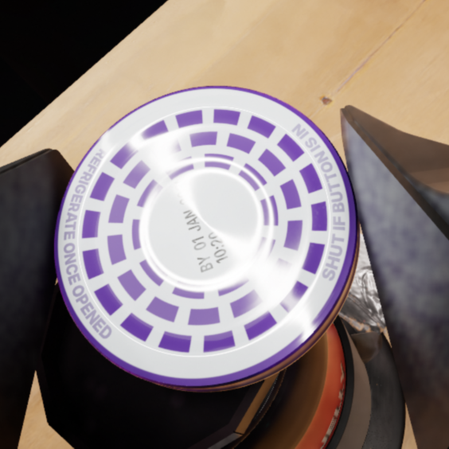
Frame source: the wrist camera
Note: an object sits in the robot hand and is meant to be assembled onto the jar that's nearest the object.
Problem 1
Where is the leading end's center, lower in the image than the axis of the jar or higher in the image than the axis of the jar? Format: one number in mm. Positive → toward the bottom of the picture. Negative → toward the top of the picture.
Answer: -17.3
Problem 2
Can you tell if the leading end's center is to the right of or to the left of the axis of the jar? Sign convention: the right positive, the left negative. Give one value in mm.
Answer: 16.5
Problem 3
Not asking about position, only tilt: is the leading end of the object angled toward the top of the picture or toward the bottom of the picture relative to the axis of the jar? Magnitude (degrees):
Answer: 8° up
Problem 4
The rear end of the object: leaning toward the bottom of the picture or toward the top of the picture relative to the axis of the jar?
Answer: Down
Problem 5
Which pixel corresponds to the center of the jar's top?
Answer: x=153, y=324
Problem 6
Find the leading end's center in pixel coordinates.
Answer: x=211, y=230
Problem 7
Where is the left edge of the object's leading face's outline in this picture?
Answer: x=69, y=239
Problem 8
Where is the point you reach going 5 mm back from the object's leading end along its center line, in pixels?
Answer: x=206, y=225
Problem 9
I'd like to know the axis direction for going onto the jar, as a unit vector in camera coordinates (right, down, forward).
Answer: [0.22, 0.51, 0.83]
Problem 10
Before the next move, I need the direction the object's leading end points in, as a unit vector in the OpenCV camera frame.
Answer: [0.11, 0.39, 0.91]
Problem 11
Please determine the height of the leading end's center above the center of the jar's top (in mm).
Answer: 10.7
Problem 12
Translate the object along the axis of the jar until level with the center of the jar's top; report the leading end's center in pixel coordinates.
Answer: x=225, y=247
